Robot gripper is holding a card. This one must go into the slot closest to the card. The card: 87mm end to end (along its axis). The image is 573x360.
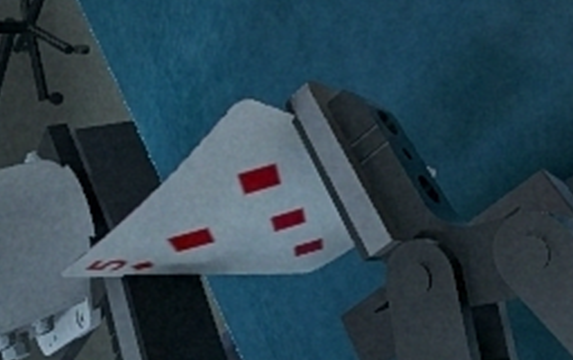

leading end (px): (373, 227)
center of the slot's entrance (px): (447, 266)
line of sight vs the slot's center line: 22.1°
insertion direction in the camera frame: [0.51, 0.31, 0.80]
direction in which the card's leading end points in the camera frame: [0.52, 0.31, 0.80]
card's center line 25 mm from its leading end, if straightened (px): (328, 220)
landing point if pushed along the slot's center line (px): (383, 229)

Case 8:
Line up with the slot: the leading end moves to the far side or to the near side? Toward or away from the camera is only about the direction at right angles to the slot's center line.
near side

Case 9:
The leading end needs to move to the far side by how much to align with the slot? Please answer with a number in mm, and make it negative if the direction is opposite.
-22.5

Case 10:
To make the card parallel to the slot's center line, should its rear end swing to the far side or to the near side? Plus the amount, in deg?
0.3° to the near side

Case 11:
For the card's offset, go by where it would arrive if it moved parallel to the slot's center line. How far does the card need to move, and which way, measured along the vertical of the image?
8.6 mm toward the bottom
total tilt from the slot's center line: 0.5°
